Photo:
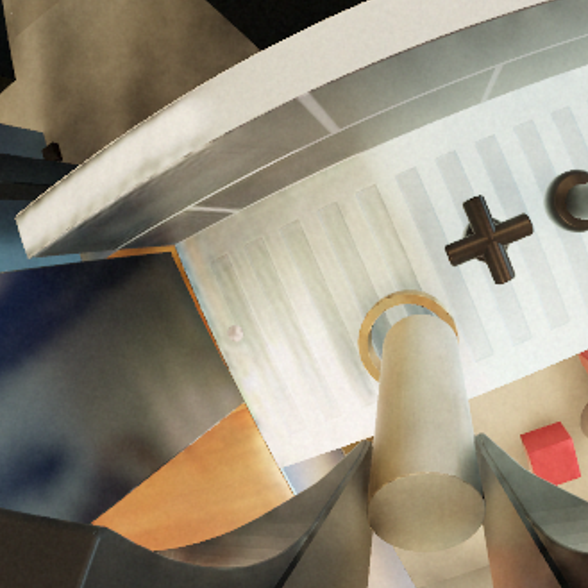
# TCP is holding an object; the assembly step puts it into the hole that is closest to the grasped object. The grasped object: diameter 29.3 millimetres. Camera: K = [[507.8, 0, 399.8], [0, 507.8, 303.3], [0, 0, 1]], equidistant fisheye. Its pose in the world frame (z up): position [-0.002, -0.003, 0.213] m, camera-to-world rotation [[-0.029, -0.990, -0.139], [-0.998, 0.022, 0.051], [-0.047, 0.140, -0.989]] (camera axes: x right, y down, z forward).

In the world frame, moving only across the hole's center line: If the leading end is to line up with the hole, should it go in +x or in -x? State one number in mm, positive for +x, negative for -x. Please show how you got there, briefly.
Move right ≈ -4.9 mm, along [-0.03, -1.00, 0.00]
Move down in the image ≈ -0.4 mm, along [-1.00, 0.03, 0.00]
x: -4.9 × -0.03 + -0.4 × -1.0 = 0.5 mm
So: 0.5

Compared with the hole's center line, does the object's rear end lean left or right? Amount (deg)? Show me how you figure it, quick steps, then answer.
Leading end at (420, 348)
50 mm back along its center line: (423, 424)
If it were straight, that would be at (419, 386)
The difference has a component of 4.7 px right
At about 3.35 px/mm, that's 4.7 / 3.35 = 1.4 mm
Its rear end leans asin(1.4 / 50) = 2° that way, so its leading end points left
So: Right, 2°

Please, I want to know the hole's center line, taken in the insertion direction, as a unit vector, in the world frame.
[0.00, 0.00, -1.00]

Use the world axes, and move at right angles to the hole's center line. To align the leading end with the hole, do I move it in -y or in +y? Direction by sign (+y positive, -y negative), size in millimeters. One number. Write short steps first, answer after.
Move right ≈ -4.9 mm, along [-0.03, -1.00, 0.00]
Move down in the image ≈ -0.4 mm, along [-1.00, 0.03, 0.00]
y: -4.9 × -1.0 + -0.4 × 0.03 = 4.9 mm
So: 4.9

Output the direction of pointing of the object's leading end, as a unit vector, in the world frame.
[0.26, 0.02, -0.97]

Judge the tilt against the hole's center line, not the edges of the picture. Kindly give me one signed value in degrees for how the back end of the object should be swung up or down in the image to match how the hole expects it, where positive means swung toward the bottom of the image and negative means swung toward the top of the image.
-15°

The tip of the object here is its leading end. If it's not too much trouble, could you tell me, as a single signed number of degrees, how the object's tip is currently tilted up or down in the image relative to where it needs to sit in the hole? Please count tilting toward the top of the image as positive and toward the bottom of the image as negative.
+15°

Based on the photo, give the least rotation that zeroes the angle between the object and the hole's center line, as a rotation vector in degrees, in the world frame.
[-1, 15, 0]

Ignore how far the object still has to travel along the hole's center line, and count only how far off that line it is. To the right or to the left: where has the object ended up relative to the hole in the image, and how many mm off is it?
To the right, 4.9 mm

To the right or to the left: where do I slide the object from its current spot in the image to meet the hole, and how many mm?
To the left, 4.9 mm
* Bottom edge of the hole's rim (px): (408, 383)
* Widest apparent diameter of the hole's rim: 81 px
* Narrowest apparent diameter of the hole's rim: 79 px
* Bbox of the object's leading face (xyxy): [383, 313, 458, 379]
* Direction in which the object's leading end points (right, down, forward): [0.02, -0.39, 0.92]
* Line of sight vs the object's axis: 28°
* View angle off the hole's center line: 13°

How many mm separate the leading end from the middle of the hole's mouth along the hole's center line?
Hard to tell from nearly end-on: roughly 0 to 15 mm. A side view would settle it.
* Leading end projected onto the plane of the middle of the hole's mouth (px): (420, 345)
